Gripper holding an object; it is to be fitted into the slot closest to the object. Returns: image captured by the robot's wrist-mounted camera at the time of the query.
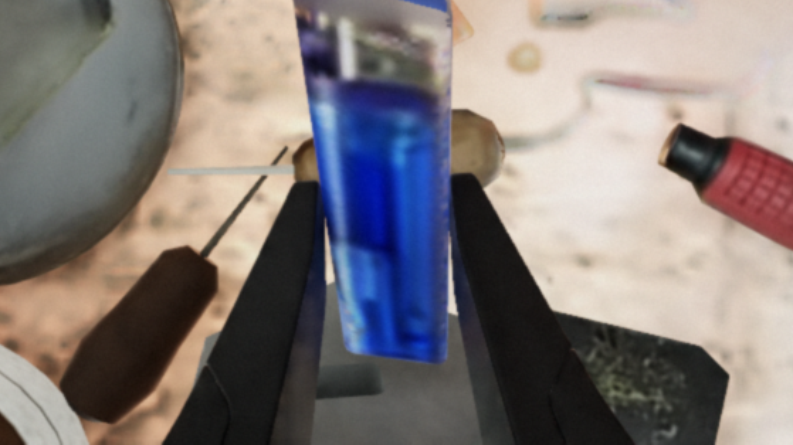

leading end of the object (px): (395, 344)
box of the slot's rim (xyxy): [282, 362, 384, 400]
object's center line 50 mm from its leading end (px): (382, 153)
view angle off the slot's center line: 45°
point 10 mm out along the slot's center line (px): (327, 346)
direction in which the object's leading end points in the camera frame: [0.05, 0.78, 0.63]
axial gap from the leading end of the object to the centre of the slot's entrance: 14 mm
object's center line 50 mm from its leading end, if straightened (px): (376, 120)
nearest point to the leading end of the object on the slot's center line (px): (325, 330)
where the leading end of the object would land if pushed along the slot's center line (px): (399, 396)

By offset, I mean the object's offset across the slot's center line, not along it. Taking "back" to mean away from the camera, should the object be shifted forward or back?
back

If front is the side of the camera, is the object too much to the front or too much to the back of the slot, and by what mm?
Too much to the front, 7 mm.

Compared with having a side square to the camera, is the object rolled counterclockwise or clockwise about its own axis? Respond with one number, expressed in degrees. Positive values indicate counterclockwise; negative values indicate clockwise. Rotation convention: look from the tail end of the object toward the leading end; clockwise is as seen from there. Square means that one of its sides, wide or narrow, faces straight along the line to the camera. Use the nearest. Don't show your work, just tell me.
-14

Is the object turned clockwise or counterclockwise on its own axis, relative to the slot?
clockwise

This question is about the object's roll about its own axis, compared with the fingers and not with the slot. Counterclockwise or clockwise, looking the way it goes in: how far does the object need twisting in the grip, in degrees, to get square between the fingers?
counterclockwise, 12 degrees

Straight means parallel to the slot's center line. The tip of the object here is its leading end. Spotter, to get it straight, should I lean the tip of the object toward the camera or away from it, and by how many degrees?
Toward the camera, 12°

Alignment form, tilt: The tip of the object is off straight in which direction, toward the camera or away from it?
The tip is off straight by 12° away from the camera.
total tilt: 12°
